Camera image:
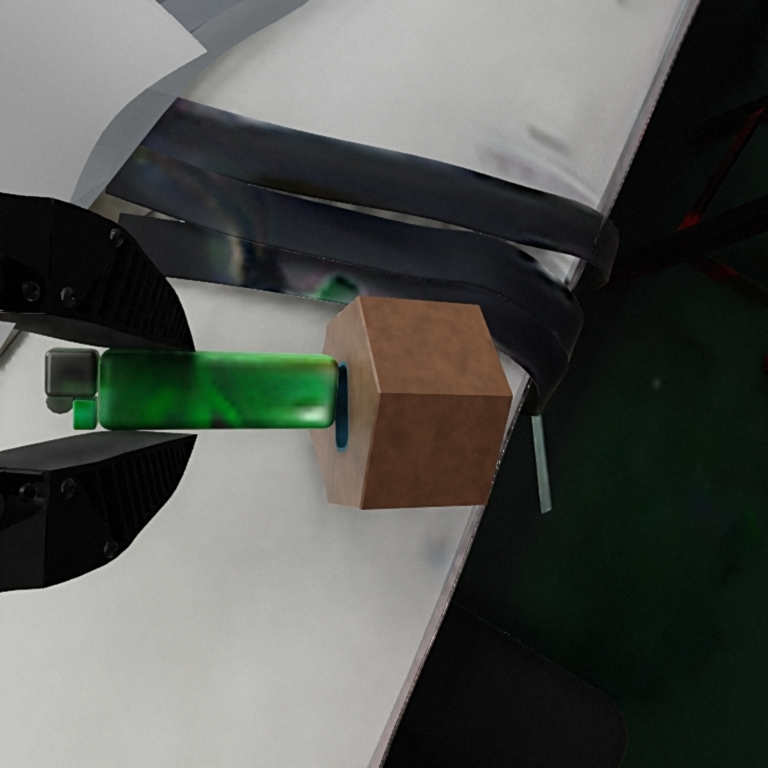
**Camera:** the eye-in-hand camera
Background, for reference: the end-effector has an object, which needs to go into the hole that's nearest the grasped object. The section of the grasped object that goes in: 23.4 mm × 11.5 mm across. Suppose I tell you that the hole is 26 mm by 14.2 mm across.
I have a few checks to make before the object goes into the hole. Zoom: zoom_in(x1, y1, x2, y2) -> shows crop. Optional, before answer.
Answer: zoom_in(30, 190, 450, 610)
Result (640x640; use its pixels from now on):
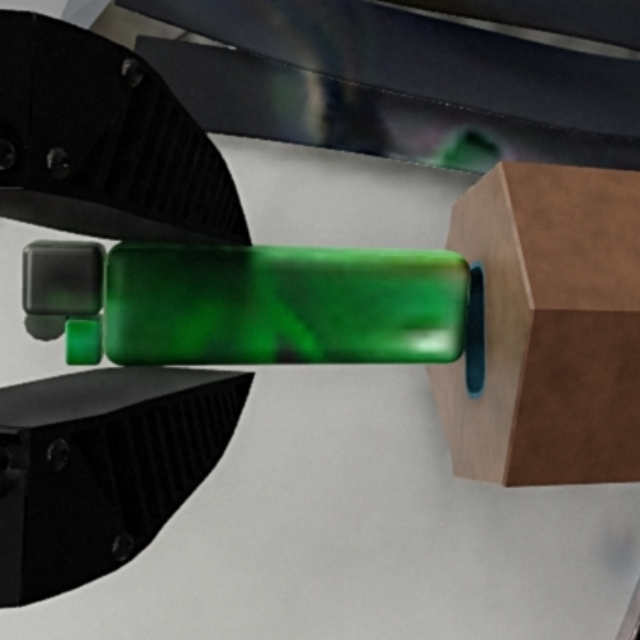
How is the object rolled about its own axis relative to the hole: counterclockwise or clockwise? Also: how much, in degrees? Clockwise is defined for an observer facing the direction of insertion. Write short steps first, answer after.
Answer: Across its leading end, its midline runs from x=461, y=357 to x=469, y=256
Matched to the hole, that would run from x=465, y=358 to x=465, y=257
So it's rolled about 17° clockwise
Answer: Clockwise, 17°
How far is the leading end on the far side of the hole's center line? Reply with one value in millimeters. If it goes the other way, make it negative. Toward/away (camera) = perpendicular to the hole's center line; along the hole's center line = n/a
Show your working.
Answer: Leading end at x=465, y=307, hole at x=474, y=330
Gap along the axis ≈ 1.9 mm
Pushed straight in, it lands at x=474, y=307
Its miss has a component of 0.6 px to the far side
Scale that way ≈ 1.31 px/mm
Offset = 0.6 / 1.31 = 0.5 mm
Answer: +0.5
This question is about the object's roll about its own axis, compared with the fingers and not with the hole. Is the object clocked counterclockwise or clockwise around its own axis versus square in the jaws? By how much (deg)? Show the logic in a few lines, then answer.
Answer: Across its leading end, its midline runs from x=461, y=357 to x=469, y=256
Square in the fingers, that would run from x=463, y=358 to x=466, y=256
So it's rolled about 9° clockwise
Answer: Clockwise, 9°
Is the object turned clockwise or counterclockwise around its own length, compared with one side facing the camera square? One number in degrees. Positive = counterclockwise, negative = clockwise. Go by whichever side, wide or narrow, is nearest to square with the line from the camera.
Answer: -9
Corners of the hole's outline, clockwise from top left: x=465, y=273, x=483, y=262, x=484, y=391, x=466, y=394
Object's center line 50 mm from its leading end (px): x=209, y=300
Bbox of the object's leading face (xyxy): [457, 256, 474, 359]
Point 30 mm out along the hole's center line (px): x=327, y=327
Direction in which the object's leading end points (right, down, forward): [0.94, 0.03, 0.33]
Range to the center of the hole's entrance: 20.0 cm
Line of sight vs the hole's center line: 74°
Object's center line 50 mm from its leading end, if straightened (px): x=209, y=301
